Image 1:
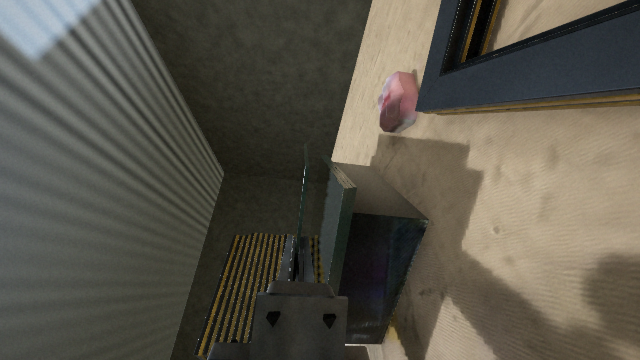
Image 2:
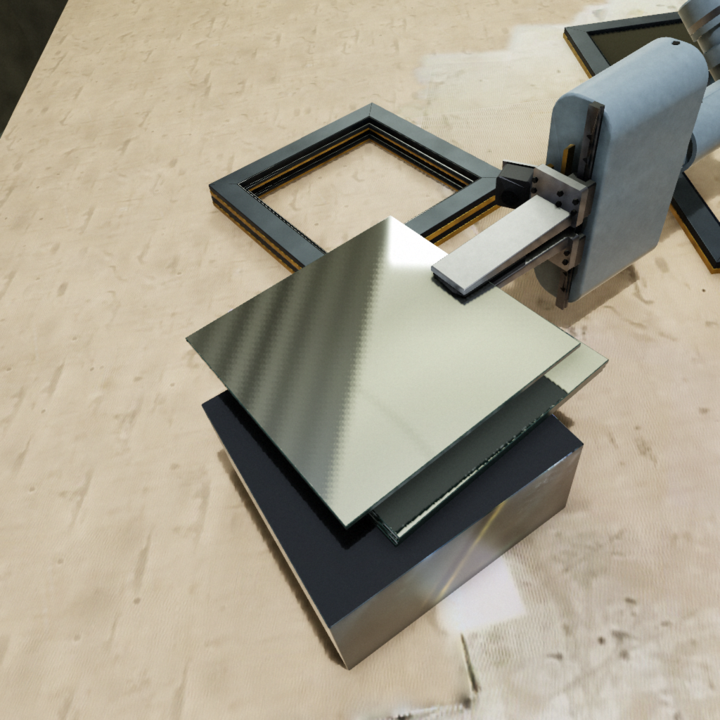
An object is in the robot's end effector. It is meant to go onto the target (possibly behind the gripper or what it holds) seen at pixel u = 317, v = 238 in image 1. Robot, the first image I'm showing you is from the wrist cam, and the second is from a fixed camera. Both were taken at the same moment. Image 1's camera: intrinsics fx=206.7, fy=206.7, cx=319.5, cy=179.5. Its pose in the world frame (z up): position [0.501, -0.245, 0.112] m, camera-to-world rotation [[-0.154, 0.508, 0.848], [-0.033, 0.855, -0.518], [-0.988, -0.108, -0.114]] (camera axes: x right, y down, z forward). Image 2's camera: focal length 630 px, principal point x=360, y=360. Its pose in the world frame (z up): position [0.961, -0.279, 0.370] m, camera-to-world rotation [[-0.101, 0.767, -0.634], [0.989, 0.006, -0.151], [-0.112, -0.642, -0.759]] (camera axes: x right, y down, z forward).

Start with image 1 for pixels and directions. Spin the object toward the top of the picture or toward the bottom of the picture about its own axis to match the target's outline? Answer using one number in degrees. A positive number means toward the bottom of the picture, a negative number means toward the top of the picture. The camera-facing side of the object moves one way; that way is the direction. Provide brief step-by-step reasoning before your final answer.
Across its leading end, its midline runs from x=292, y=280 to x=307, y=150
Matched to the target, that would run from x=291, y=281 to x=307, y=150
So it's rolled about 1° toward the bottom of the picture
Final answer: -1
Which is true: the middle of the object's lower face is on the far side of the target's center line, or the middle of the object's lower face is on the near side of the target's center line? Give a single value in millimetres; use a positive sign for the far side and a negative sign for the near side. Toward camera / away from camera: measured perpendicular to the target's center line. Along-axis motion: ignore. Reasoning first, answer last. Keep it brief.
Image 1: leading end at x=299, y=221, target at x=317, y=238
Image 2: leading end at x=373, y=343, target at x=410, y=358
Let g be the gap along the axis, d the offset away from image 1's camera, and s the offset downward in image 1
s ≈ -17.1 mm
In image 1 it looks 21.8 mm out along the axis: 0.99 g + 0.13 d = 21.8
In image 2 it looks 10.3 mm out along the axis: 0.64 g - 0.7 d - 0.31 s = 10.3
Solving: g = 20.5 mm, d = 11.6 mm
Final answer: 11.6
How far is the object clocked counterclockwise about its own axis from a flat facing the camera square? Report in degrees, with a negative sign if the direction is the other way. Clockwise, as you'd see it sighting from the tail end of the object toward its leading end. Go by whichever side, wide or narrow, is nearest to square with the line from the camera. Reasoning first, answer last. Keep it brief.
Across its leading end, its midline runs from x=292, y=280 to x=307, y=150
Square to the camera, that would run from x=290, y=298 to x=306, y=154
So it's rolled about 27° clockwise
Final answer: -27
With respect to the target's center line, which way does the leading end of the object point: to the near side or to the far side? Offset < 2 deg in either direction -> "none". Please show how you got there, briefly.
If it were straight, the object would be seen about 88° from end-on
It's seen about 88° from end-on
Its tail end leans 88 - 88 = 0°
Final answer: none
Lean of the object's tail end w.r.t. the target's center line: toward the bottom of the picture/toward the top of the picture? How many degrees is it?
0 deg
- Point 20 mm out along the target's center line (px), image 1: x=298, y=237
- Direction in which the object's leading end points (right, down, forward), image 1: [0.99, 0.11, 0.11]
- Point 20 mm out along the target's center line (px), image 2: x=408, y=336
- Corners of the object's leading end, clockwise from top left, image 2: x=186, y=341, x=390, y=218, x=580, y=346, x=346, y=530
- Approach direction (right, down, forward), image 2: [0.11, 0.64, 0.76]
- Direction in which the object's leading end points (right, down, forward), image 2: [0.12, 0.64, 0.76]
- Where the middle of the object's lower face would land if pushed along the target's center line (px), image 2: x=376, y=366
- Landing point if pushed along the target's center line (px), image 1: x=317, y=222
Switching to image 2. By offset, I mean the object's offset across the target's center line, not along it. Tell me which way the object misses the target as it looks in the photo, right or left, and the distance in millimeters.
Left, 20.5 millimeters
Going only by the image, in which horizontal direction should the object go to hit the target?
Rightward
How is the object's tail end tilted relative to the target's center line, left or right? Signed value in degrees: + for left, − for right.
0
